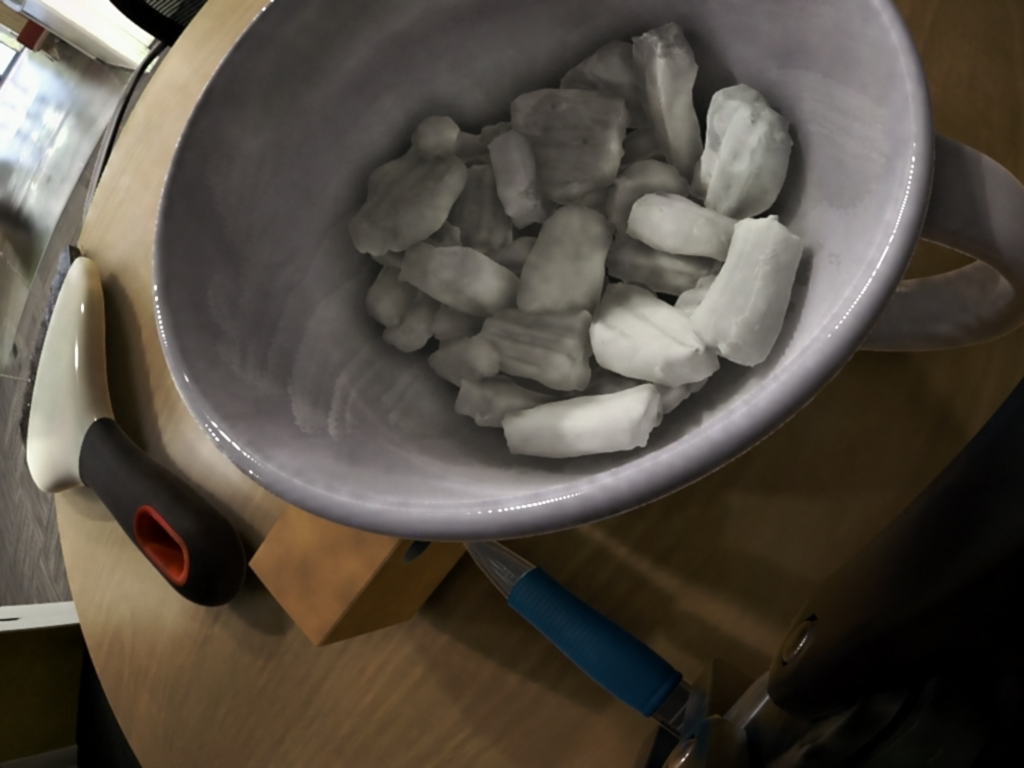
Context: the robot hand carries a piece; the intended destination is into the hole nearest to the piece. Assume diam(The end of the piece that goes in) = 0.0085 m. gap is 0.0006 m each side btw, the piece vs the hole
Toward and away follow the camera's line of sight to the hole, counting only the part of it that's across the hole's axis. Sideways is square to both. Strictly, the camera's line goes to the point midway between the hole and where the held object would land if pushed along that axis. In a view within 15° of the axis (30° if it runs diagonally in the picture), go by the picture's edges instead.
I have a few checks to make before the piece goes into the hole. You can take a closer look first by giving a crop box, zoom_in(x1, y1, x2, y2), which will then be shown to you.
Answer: zoom_in(370, 420, 640, 690)
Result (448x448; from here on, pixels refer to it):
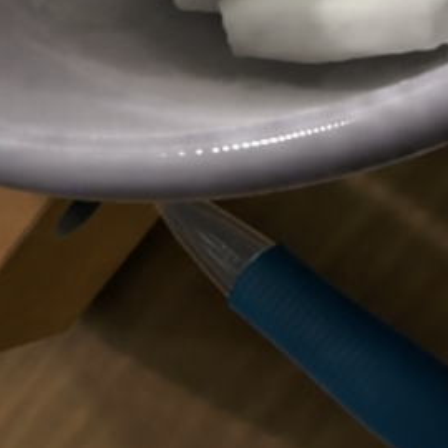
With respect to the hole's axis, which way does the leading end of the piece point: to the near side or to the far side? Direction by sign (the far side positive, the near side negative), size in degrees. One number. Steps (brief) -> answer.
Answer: If it were straight, the piece would be seen about 76° from end-on
It's seen about 63° from end-on
Its back end leans 76 - 63 = 13° to the near side, so its leading end points to the far side
Final answer: 13
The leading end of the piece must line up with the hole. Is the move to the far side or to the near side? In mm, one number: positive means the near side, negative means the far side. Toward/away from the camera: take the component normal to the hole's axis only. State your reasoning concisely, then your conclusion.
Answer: Leading end at (163, 193), hole at (83, 208)
Gap along the axis ≈ 5.5 mm
Pushed straight in, it lands at (134, 167)
Its miss has a component of 10.4 px to the far side
Scale that way ≈ 2.26 px/mm
Offset = 10.4 / 2.26 = 4.6 mm
Final answer: 4.6
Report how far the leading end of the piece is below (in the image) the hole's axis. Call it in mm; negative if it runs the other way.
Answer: -8.5
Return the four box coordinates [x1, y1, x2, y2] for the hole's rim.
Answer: [55, 179, 109, 236]
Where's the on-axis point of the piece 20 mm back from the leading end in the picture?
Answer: (272, 289)
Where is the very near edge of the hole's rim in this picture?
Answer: (73, 201)
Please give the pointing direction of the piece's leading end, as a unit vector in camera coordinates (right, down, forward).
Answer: [-0.70, -0.45, 0.55]
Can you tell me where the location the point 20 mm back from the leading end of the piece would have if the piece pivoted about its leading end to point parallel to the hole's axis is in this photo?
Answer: (280, 290)
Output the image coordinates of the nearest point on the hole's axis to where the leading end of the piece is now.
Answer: (113, 236)
